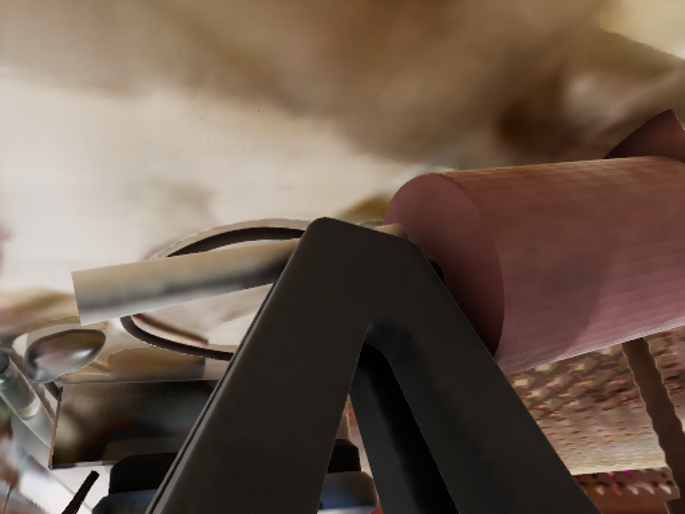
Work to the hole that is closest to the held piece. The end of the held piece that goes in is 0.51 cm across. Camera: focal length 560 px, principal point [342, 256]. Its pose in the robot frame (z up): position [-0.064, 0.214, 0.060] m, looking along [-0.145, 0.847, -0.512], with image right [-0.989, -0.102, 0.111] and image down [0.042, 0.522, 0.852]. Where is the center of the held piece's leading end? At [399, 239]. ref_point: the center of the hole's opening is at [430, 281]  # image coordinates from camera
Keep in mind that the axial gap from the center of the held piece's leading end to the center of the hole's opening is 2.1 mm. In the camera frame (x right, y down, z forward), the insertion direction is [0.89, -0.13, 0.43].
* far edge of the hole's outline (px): [418, 282]
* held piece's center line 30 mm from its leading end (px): [171, 281]
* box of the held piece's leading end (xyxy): [391, 223, 408, 254]
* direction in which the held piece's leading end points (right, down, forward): [0.89, -0.17, 0.43]
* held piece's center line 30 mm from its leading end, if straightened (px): [169, 270]
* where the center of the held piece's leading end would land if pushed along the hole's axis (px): [412, 237]

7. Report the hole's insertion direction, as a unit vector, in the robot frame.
[-0.95, 0.21, -0.23]

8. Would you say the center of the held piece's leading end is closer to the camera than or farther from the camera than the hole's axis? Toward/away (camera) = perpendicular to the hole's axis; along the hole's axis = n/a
farther

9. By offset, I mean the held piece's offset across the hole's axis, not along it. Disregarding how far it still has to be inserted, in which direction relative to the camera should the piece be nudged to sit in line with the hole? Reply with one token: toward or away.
toward

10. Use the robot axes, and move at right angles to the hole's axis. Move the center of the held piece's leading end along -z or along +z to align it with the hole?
+z

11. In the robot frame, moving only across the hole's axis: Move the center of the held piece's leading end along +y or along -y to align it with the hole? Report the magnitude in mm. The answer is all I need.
+y, 0.6 mm

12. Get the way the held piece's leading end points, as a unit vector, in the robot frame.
[-0.95, 0.18, -0.26]

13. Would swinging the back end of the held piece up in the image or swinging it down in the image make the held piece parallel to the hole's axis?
up

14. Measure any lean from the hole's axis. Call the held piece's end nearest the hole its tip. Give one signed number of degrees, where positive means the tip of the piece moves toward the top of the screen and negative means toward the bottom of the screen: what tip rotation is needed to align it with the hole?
-2
